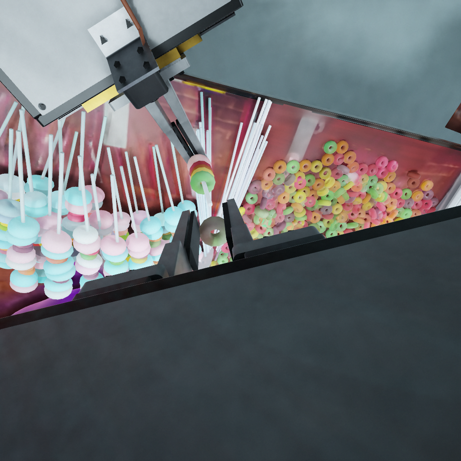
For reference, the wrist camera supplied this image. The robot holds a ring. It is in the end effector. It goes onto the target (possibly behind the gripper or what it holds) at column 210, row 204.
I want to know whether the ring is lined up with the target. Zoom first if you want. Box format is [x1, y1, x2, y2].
[160, 180, 260, 280]
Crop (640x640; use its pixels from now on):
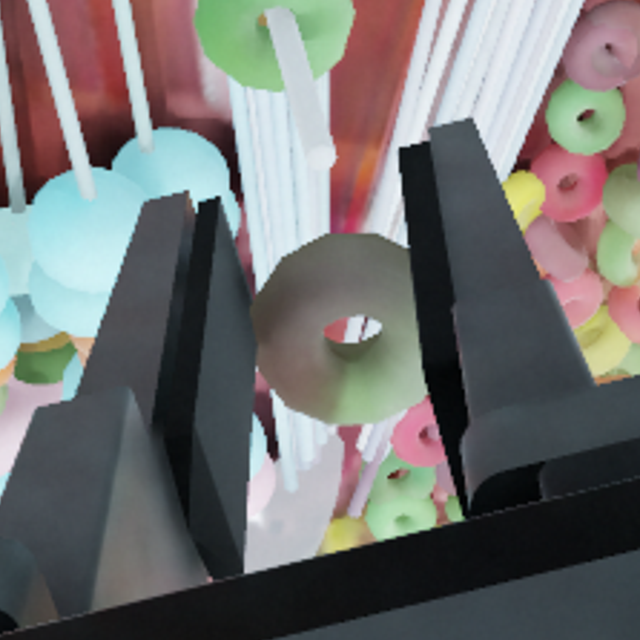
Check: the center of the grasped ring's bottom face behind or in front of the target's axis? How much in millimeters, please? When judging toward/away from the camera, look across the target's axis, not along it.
1.9 mm in front
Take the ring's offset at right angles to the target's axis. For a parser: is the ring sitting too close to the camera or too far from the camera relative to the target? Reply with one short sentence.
It is too close to the camera.
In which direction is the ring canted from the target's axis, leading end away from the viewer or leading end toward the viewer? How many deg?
3° away
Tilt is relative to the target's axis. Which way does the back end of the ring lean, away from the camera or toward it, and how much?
Toward the camera, 3 degrees.
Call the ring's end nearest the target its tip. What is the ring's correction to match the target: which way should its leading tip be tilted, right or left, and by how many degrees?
Left, 6 degrees
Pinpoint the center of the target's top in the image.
(322, 158)
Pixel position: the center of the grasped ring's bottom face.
(349, 306)
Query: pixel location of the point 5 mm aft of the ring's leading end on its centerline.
(352, 337)
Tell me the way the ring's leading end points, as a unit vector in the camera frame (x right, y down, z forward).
[-0.10, -0.55, 0.83]
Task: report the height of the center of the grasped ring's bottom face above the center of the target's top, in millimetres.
28.5
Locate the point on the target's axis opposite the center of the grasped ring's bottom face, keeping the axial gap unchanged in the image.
(372, 316)
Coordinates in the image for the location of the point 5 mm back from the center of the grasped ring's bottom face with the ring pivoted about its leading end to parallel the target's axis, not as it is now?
(359, 338)
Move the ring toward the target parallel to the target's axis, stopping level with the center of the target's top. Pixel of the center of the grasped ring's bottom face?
(301, 148)
